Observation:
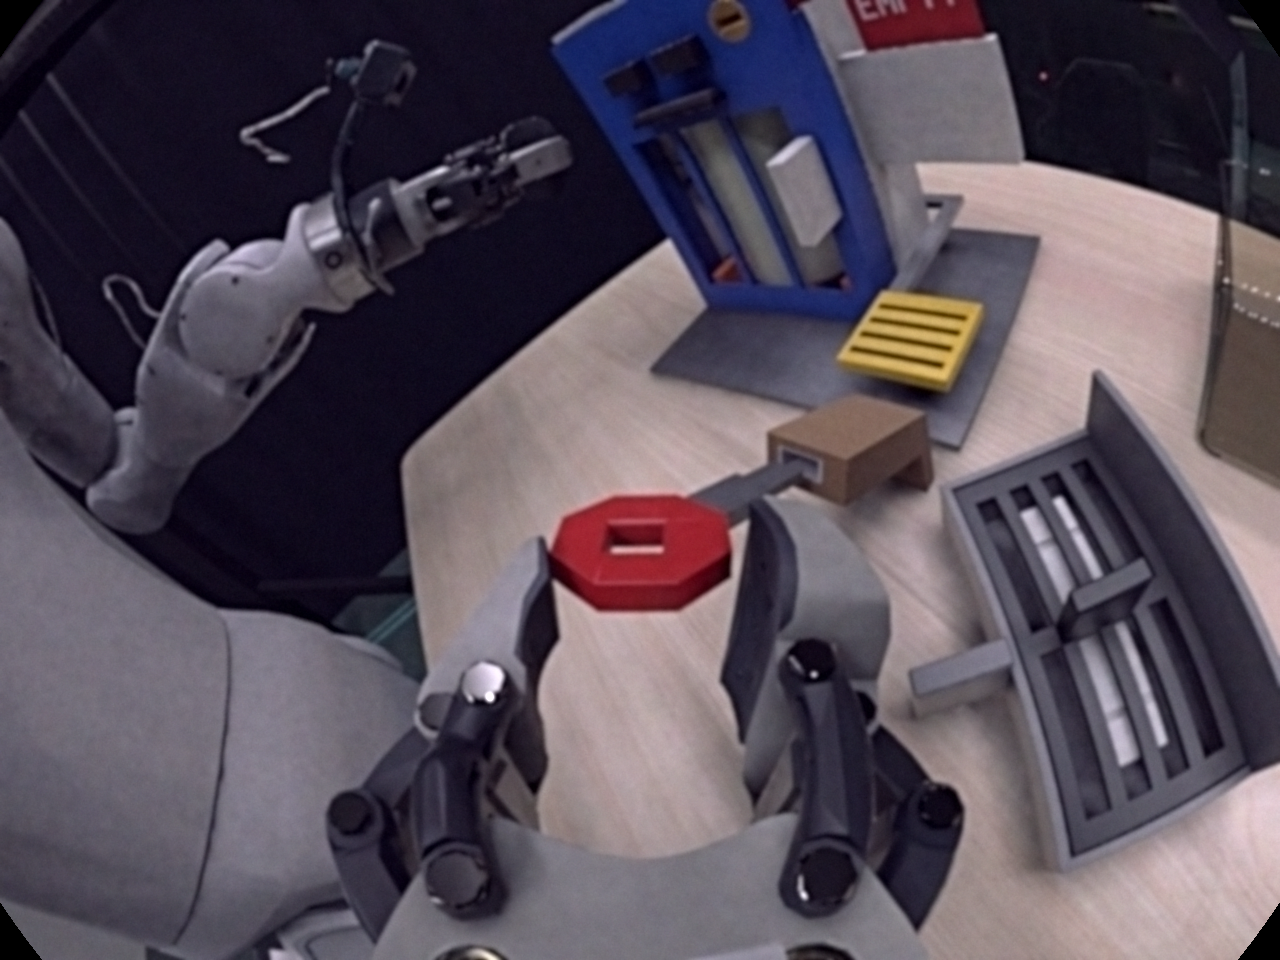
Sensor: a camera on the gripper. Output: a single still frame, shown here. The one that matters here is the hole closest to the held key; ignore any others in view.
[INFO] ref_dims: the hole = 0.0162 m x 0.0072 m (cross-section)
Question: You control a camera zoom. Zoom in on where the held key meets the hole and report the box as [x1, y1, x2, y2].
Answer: [630, 340, 880, 590]
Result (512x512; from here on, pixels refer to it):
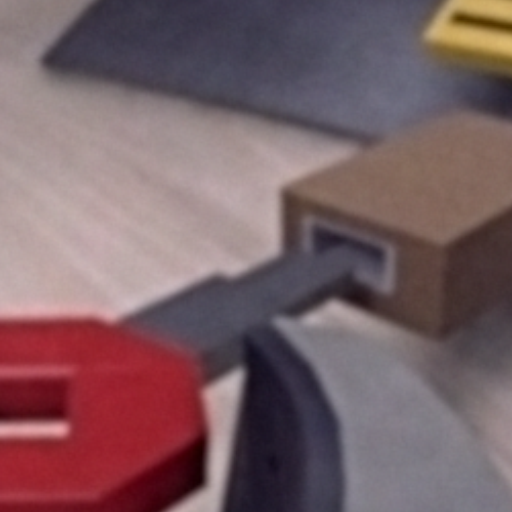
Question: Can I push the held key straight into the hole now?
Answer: No. Tilt the held key's back end 8° away from the camera, pivoting on its leading end. Then push it straight in.
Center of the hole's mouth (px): (347, 254)
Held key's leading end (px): (329, 264)
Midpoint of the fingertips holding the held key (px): (22, 425)
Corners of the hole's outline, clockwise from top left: (309, 220), (387, 248), (386, 289), (309, 259)
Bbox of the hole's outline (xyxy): [309, 220, 387, 289]
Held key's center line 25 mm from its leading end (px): (233, 315)
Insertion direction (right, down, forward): [0.81, -0.34, 0.48]
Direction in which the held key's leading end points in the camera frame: [0.74, -0.30, 0.59]
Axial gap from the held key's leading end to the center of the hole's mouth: 5 mm
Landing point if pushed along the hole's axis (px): (349, 254)
